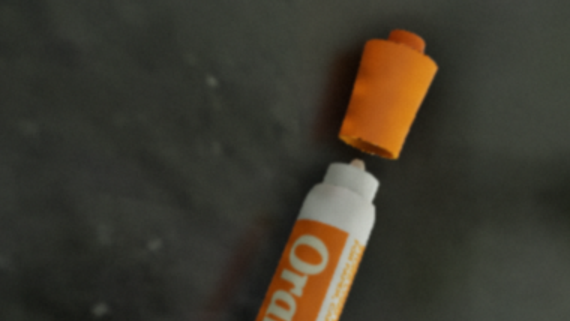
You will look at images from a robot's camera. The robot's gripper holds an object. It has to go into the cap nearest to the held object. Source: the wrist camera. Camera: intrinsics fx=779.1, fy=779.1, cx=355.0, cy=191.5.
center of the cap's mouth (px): [367, 146]
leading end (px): [359, 160]
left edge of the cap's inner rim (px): [341, 137]
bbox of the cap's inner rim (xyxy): [341, 136, 394, 157]
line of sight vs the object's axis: 69.4°
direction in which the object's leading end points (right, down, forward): [0.34, -0.89, 0.31]
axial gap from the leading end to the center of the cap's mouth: 3.8 mm
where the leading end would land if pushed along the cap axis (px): [365, 145]
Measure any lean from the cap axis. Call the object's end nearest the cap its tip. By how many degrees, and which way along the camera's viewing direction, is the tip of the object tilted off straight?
12.1° away from the camera
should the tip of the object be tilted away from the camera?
no
